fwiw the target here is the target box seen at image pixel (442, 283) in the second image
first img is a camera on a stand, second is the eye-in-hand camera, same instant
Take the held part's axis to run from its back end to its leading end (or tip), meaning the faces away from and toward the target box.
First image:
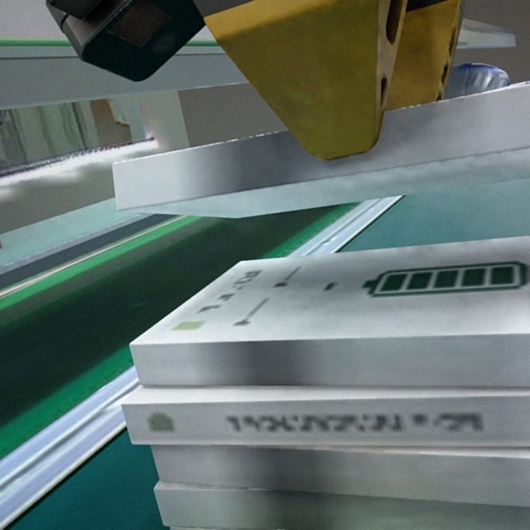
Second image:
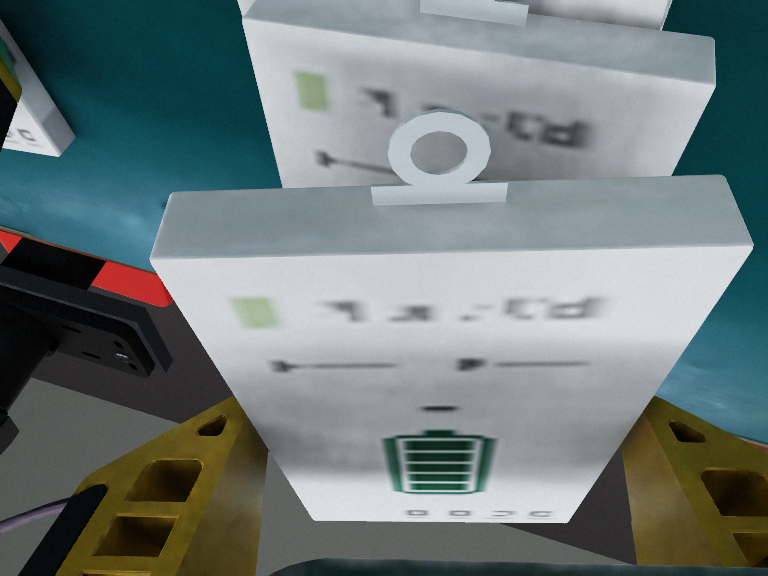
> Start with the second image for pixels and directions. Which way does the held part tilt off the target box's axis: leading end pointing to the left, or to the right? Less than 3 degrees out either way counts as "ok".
Left
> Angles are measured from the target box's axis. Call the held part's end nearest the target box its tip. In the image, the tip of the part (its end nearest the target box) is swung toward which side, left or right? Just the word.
left
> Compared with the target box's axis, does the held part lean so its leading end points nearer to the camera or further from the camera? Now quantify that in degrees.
Further, 2 degrees
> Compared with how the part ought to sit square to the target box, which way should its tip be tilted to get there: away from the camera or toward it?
Toward it
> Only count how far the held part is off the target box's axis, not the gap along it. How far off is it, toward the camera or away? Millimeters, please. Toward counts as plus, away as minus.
-2.4 mm
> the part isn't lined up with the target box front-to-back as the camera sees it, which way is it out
back, away from the camera
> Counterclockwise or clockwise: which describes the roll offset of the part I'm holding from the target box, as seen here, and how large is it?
Counterclockwise, 2°.
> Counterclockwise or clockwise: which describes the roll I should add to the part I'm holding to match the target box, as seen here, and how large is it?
Clockwise, 2°.
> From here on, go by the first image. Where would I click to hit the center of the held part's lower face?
(389, 186)
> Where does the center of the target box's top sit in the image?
(389, 282)
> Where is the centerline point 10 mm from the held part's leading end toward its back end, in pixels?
(385, 151)
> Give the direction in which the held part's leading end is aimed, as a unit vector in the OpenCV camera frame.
[0.11, 0.99, 0.01]
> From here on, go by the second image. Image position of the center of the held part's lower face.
(437, 388)
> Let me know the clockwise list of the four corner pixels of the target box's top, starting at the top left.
(236, 15), (721, 83), (549, 423), (324, 366)
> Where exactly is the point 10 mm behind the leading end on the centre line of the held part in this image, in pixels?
(438, 430)
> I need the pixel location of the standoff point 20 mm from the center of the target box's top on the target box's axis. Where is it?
(422, 351)
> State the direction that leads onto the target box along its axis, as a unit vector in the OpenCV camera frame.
[0.28, -0.80, 0.54]
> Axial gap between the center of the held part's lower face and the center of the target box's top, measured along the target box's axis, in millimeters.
27.0 mm
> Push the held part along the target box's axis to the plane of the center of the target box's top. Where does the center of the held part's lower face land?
(462, 294)
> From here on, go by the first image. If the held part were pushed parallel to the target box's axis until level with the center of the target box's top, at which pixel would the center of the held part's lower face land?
(402, 276)
